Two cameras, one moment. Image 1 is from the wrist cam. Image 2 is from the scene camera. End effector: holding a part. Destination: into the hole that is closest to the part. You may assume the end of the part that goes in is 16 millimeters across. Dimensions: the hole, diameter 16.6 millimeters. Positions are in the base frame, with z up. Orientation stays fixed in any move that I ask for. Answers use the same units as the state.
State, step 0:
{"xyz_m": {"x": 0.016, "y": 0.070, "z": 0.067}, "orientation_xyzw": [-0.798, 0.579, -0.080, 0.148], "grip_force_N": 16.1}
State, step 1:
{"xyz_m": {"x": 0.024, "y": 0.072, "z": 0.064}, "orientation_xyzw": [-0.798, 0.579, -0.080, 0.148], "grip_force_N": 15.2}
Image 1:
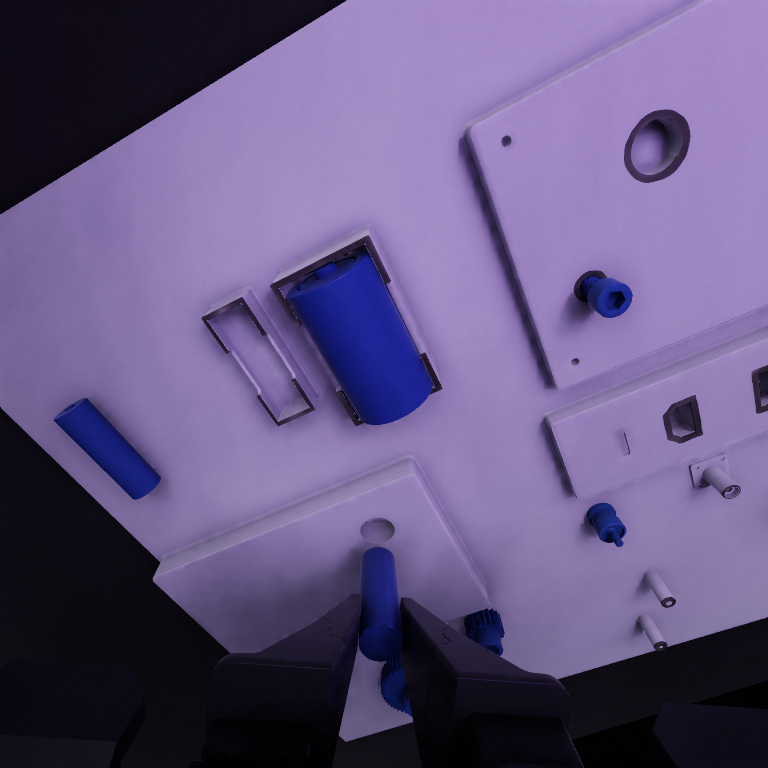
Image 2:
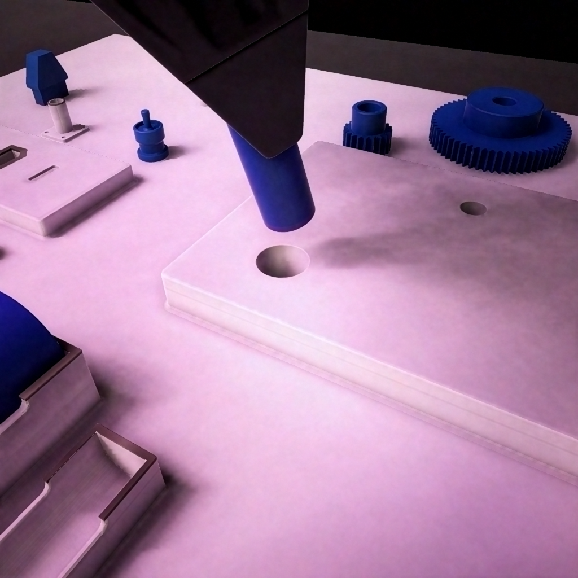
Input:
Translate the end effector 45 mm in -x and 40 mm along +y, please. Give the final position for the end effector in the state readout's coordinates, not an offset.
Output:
{"x": -0.021, "y": 0.112, "z": 0.064}
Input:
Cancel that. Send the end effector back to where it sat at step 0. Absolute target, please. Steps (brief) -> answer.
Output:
Now at {"x": 0.024, "y": 0.072, "z": 0.064}
Move by {"x": -0.008, "y": -0.002, "z": 0.003}
x: 0.024 - 0.008 = 0.016
y: 0.072 - 0.002 = 0.070
z: 0.064 + 0.003 = 0.067
=> {"x": 0.016, "y": 0.070, "z": 0.067}
